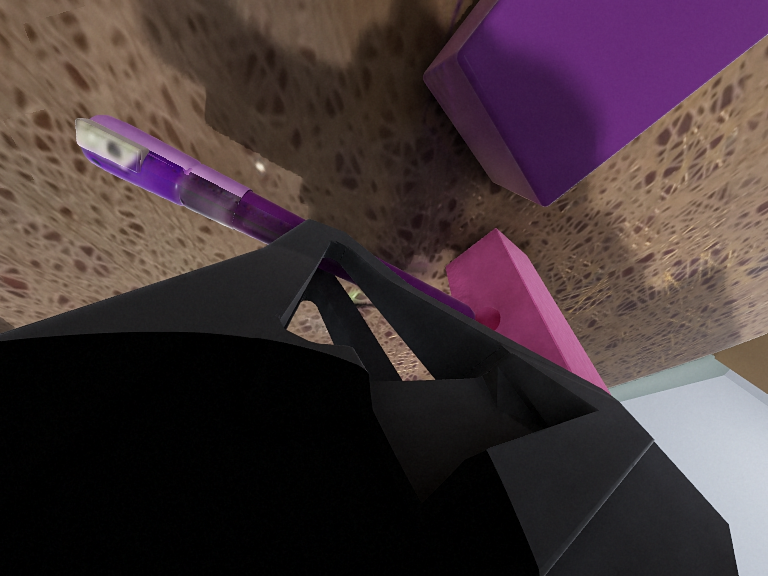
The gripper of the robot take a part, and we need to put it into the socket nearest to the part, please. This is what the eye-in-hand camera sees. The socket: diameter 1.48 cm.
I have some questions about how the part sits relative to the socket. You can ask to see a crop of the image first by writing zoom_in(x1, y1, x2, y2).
zoom_in(430, 280, 530, 380)
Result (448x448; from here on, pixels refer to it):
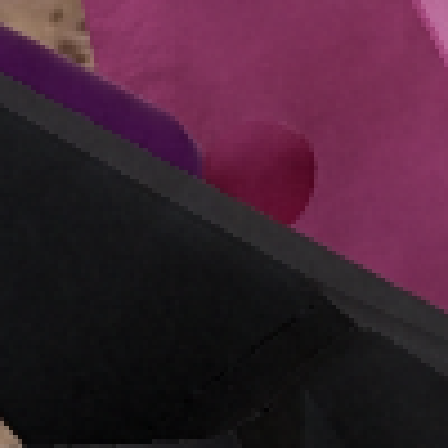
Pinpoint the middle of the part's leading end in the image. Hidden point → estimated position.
[160, 179]
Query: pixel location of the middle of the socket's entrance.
[251, 180]
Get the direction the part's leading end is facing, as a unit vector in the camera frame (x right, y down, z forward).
[0.85, 0.40, 0.35]
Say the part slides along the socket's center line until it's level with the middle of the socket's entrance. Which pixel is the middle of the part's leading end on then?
[233, 220]
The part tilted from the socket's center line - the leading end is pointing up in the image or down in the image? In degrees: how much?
up, 3°
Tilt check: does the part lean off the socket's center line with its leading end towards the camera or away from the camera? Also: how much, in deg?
towards, 4°
